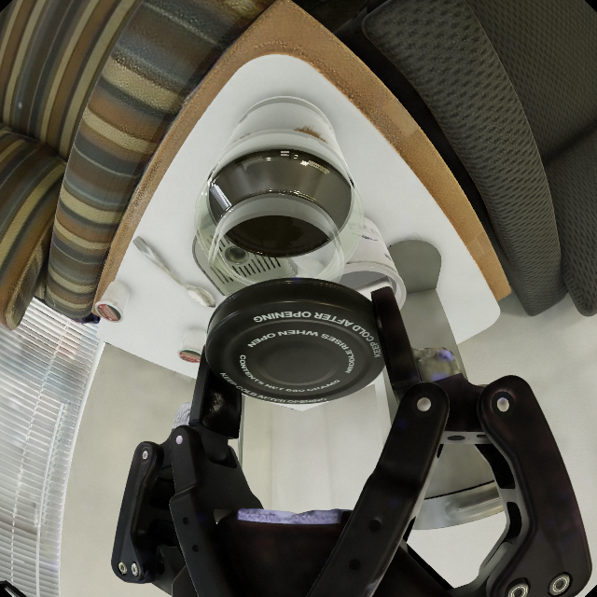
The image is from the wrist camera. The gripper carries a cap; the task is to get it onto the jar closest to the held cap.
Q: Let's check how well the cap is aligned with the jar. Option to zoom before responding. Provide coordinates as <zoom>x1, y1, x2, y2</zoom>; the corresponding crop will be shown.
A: <zoom>160, 150, 500, 490</zoom>
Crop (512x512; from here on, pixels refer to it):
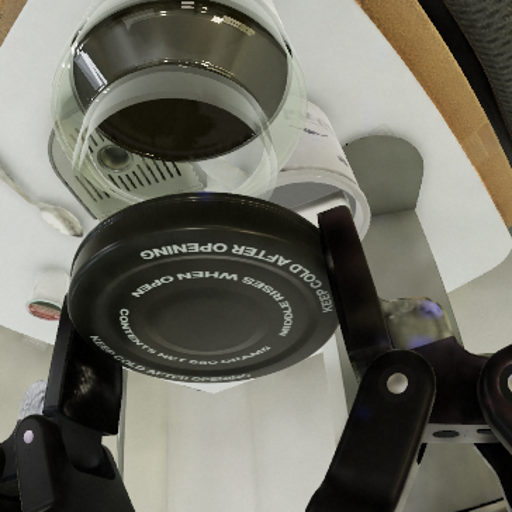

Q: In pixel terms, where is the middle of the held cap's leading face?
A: (206, 294)

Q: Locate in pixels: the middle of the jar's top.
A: (174, 179)

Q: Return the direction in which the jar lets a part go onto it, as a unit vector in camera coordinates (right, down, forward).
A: [-0.02, -0.76, 0.65]

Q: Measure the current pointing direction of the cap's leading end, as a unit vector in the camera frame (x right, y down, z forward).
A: [0.00, -0.70, 0.71]

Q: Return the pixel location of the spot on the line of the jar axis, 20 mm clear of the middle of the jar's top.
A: (172, 232)

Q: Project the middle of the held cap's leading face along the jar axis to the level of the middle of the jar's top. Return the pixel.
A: (204, 193)

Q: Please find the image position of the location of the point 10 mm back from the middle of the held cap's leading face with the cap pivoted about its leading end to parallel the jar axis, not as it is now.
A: (207, 330)

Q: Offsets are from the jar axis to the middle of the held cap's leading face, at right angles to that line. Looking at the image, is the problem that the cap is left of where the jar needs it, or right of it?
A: It's right of it.

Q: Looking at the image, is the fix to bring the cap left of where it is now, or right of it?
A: The fix is to bring it left.

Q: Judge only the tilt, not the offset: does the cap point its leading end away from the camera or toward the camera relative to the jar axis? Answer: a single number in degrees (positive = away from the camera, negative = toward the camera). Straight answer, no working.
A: 5

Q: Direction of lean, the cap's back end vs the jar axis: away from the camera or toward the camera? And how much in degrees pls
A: 5° toward

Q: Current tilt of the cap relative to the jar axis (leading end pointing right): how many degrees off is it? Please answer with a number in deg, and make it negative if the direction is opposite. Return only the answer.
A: 2

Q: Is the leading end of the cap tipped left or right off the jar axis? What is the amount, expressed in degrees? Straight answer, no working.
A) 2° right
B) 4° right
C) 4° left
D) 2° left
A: A

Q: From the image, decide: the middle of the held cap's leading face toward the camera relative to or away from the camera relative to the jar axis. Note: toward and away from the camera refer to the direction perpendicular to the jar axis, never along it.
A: away

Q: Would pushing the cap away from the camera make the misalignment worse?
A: Yes

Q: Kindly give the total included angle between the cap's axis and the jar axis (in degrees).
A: 5
